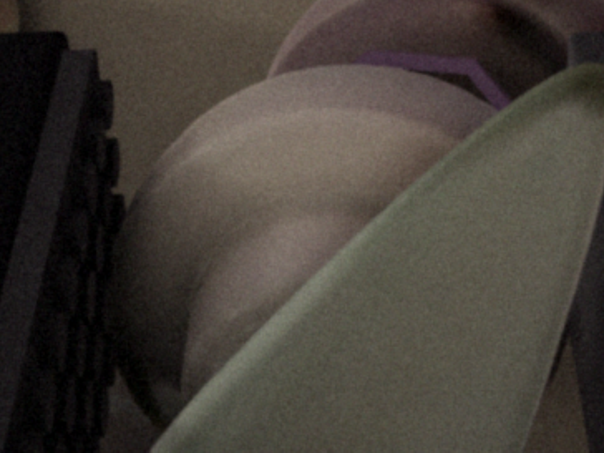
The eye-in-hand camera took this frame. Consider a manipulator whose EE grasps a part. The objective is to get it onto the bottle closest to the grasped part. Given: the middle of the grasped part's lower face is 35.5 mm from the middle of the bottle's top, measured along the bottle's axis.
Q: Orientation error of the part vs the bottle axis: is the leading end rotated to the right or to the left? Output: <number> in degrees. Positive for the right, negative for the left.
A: -4.8
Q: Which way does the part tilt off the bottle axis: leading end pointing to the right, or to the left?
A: Left
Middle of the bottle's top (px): (408, 189)
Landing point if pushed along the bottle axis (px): (407, 187)
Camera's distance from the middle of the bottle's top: 15.3 cm
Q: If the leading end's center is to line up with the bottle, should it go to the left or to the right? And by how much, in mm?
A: 0 mm
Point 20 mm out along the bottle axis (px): (383, 223)
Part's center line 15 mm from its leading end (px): (344, 389)
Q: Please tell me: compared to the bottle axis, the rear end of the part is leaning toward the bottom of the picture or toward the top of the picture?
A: Down
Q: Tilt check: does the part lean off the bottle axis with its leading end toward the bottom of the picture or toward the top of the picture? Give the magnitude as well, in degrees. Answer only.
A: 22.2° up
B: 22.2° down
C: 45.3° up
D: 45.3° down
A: A
